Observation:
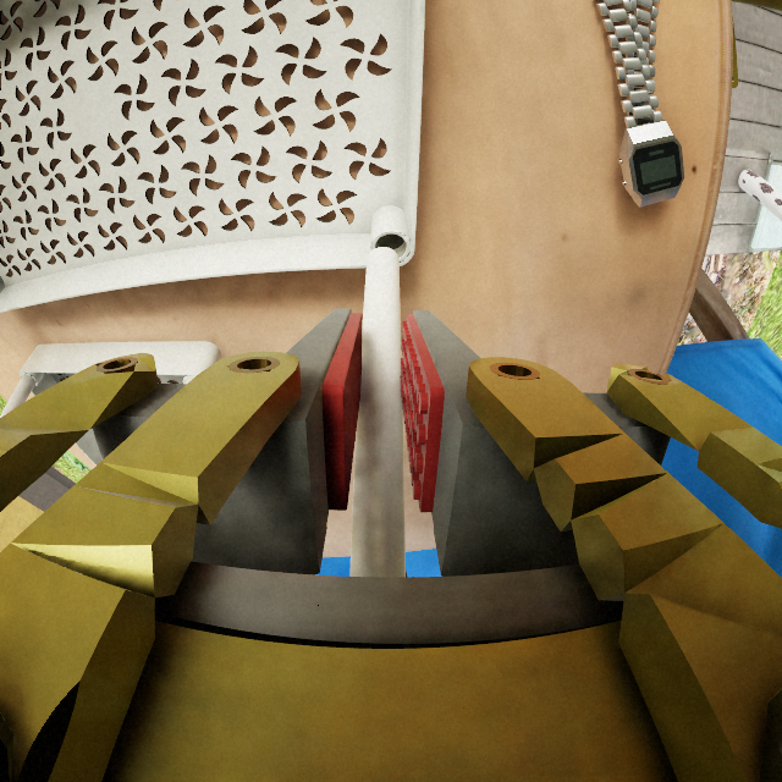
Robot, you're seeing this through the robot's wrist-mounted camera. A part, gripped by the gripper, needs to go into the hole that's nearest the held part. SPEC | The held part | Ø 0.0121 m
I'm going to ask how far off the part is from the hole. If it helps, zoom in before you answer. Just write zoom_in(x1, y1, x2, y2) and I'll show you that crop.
zoom_in(330, 180, 460, 310)
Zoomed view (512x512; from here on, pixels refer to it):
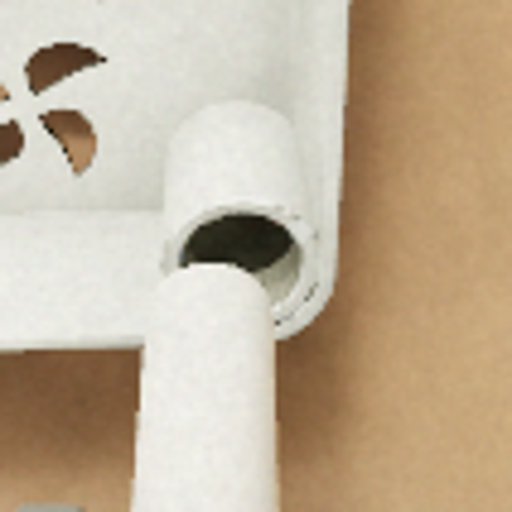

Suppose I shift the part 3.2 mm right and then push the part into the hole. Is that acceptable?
No. Swing the part's rear end 3° toward the camera, pivoting on its leading end. Then make that move, and guide it straight in.

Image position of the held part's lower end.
(210, 312)

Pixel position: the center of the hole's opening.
(241, 267)

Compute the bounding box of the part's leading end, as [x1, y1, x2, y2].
[147, 261, 272, 361]

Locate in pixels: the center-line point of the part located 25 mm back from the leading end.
(206, 477)

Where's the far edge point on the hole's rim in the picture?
(242, 317)

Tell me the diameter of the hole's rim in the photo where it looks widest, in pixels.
122 px

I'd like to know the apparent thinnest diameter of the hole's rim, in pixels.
101 px

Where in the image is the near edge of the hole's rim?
(240, 214)

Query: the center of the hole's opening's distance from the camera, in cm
16.2 cm

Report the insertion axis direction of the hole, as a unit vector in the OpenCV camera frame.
[-0.02, -0.78, 0.63]

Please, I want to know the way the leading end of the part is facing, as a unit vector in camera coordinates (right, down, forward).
[0.00, -0.81, 0.59]

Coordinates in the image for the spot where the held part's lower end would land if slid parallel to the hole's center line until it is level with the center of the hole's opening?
(209, 269)
